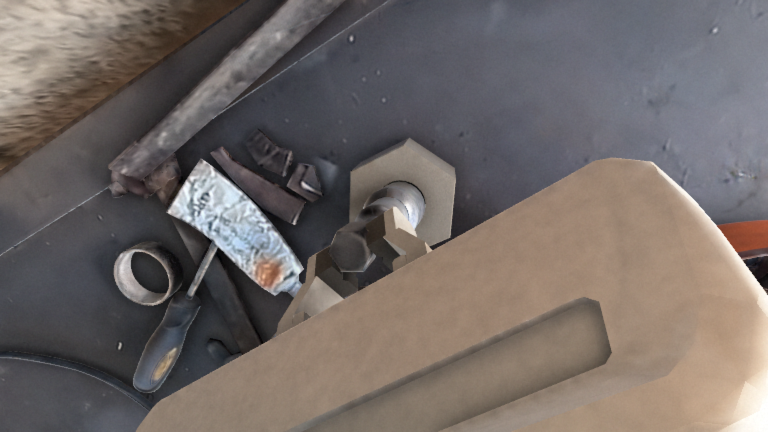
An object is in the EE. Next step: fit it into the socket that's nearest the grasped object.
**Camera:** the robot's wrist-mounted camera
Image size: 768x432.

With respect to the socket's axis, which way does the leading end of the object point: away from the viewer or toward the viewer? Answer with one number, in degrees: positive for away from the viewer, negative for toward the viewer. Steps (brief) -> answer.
Leading end at [400, 206]
50 mm back along its center line: [383, 221]
If it were straight, that would be at [391, 230]
The difference has a component of 4.6 px toward the viewer
At about 1.74 px/mm, that's 4.6 / 1.74 = 2.6 mm
Its back end leans asin(2.6 / 50) = 3° that way, so its leading end points away from the viewer
=> 3
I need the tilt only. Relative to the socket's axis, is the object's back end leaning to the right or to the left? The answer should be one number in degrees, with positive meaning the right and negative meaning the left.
-7
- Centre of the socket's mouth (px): [400, 204]
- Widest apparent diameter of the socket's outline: 50 px
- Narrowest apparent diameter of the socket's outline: 48 px
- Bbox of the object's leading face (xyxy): [376, 181, 425, 230]
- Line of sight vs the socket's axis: 16°
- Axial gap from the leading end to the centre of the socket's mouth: 3.1 mm
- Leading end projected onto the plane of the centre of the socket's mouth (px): [401, 205]
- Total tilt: 7°
